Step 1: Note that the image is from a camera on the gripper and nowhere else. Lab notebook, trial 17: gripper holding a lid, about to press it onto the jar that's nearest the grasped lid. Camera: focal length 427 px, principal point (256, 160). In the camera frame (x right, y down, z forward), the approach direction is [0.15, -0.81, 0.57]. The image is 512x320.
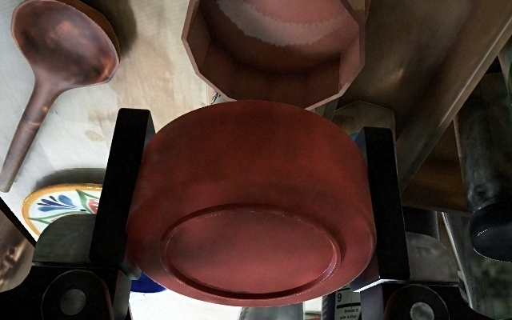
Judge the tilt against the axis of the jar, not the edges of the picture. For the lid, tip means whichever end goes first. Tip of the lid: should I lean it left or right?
Right.
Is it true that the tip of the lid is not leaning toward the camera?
Yes
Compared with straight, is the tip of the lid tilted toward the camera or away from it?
The tip is tilted 8° away from the camera.
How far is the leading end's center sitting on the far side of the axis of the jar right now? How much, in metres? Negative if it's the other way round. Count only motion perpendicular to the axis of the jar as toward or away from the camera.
0.0143
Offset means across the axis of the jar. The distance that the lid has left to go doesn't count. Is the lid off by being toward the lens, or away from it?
Away from the lens, 14.3 mm.
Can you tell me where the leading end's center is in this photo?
(252, 187)
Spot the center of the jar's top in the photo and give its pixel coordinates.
(272, 51)
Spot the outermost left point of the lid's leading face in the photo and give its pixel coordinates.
(138, 176)
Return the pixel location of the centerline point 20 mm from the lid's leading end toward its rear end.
(250, 258)
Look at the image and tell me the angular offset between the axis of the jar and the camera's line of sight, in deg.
41°
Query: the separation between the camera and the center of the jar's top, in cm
11.9 cm
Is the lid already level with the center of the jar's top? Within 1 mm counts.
no
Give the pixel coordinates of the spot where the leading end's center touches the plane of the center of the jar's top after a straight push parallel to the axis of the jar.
(270, 89)
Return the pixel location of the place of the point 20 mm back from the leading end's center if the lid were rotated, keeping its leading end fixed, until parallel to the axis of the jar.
(239, 262)
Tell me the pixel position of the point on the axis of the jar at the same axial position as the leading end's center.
(253, 153)
